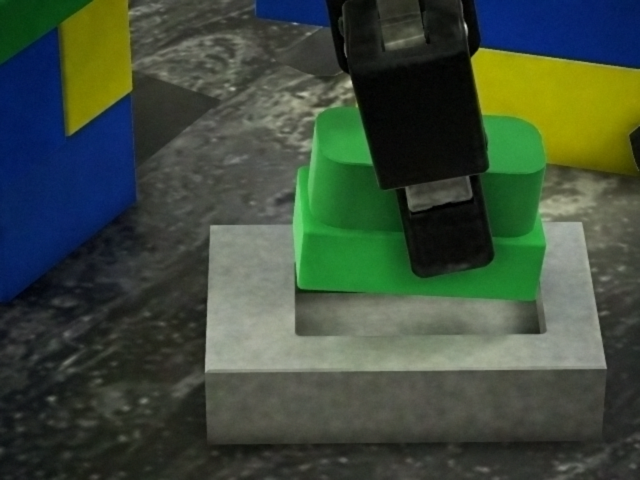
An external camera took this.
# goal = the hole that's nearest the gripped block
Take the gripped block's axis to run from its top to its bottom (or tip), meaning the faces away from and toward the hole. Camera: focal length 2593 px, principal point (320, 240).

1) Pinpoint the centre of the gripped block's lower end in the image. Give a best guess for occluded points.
(412, 261)
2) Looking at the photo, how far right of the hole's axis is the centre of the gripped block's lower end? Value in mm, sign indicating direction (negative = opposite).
-1.7
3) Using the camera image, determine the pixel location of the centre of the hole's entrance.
(418, 296)
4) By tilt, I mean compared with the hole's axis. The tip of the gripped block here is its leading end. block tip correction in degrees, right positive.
6
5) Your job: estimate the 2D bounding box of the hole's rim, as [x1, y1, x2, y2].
[294, 257, 547, 336]
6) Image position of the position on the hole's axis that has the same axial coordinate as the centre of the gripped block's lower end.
(419, 258)
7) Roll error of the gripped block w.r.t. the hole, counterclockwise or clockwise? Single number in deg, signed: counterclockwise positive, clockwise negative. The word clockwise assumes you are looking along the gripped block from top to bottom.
2
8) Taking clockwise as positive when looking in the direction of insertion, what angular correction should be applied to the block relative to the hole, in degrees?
2°
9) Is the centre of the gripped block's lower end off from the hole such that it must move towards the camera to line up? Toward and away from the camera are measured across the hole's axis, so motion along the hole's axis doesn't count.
No
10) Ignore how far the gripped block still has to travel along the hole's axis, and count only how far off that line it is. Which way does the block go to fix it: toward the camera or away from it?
Away from the camera, 1.4 mm.
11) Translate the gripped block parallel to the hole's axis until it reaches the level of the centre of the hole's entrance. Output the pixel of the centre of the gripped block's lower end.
(411, 299)
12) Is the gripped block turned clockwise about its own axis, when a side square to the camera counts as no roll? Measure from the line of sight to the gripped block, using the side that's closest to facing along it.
No
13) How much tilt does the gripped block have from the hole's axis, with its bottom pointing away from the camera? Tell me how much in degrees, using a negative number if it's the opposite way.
-1
